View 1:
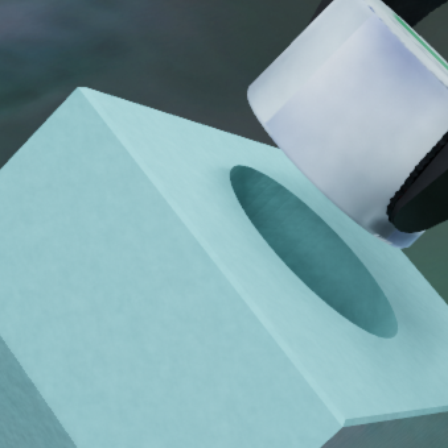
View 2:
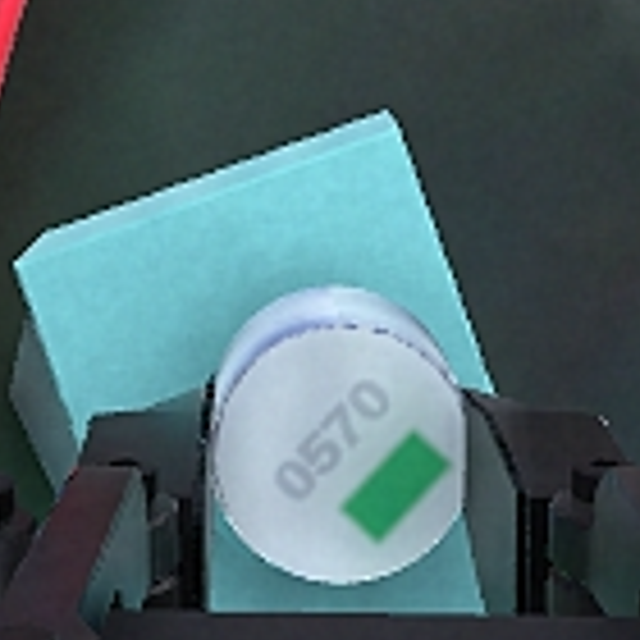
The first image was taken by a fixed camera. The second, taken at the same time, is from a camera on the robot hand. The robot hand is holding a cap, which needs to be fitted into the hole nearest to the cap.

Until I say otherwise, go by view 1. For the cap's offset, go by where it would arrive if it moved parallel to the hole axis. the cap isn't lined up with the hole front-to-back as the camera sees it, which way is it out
forward, toward the camera

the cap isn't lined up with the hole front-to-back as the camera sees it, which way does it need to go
back, away from the camera

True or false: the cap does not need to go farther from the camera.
False

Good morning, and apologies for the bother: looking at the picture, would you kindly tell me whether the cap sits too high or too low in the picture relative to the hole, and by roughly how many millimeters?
Too high, by 7.3 mm

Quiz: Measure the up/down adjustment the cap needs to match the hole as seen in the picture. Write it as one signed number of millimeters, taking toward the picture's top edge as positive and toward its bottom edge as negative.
-7.3 mm

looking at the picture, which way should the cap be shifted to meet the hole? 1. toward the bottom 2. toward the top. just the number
1
